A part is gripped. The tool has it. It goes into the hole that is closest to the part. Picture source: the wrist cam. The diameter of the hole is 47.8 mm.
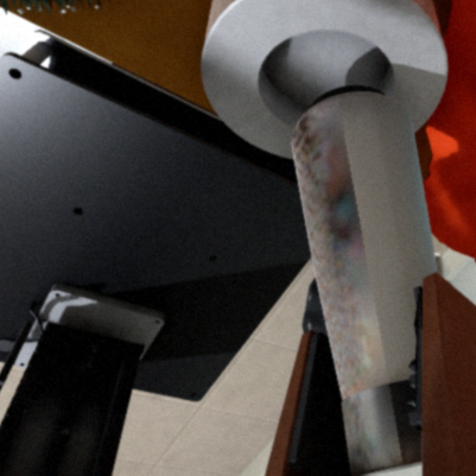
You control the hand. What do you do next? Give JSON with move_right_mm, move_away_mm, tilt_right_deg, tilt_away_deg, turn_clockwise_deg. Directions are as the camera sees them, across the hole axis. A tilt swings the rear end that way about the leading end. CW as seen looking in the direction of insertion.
{"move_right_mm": -7.0, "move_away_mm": -8.5, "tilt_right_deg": -5, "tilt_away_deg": -6, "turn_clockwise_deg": 0}
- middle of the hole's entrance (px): [327, 87]
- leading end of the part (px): [348, 115]
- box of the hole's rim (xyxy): [258, 29, 395, 133]
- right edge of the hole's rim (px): [395, 84]
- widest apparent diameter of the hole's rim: 137 px
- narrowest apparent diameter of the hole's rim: 104 px
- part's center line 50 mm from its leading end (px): [371, 241]
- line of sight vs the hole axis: 42°
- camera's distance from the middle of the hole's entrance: 17.4 cm
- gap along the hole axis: 6 mm
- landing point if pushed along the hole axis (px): [347, 104]
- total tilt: 8°
